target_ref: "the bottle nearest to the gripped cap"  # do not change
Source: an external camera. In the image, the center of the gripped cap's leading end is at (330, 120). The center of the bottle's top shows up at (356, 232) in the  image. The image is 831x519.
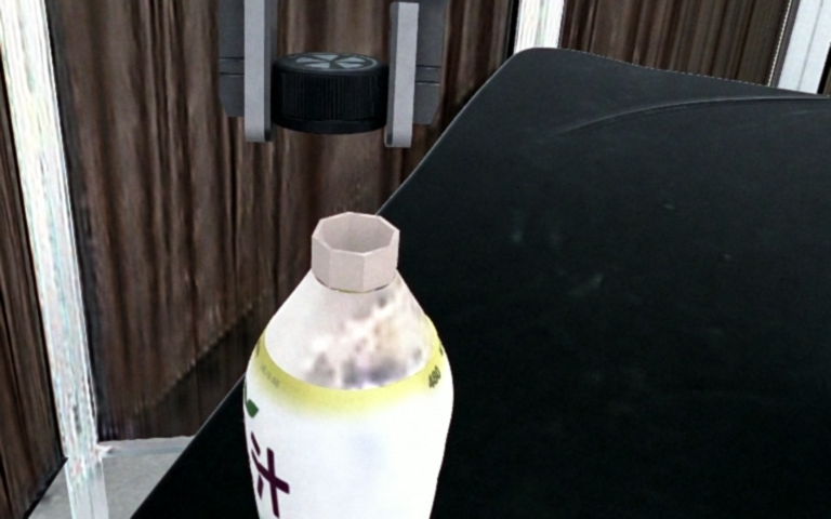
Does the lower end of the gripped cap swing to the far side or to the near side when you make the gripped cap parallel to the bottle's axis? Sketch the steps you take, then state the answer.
If it were straight, the gripped cap would be seen about 67° from end-on
It's seen about 76° from end-on
Its rear end leans 76 - 67 = 9° to the far side, so its lower end points to the near side
=> far side
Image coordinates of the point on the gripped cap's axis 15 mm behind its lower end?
(331, 65)
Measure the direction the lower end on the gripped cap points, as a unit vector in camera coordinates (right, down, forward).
[-0.04, 0.93, 0.37]
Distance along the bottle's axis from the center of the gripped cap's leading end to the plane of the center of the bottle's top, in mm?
35.2 mm
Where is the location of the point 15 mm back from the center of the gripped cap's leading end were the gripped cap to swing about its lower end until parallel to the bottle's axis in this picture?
(331, 68)
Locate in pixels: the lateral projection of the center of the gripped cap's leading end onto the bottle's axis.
(360, 121)
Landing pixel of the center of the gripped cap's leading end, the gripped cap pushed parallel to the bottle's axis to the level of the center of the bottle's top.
(328, 231)
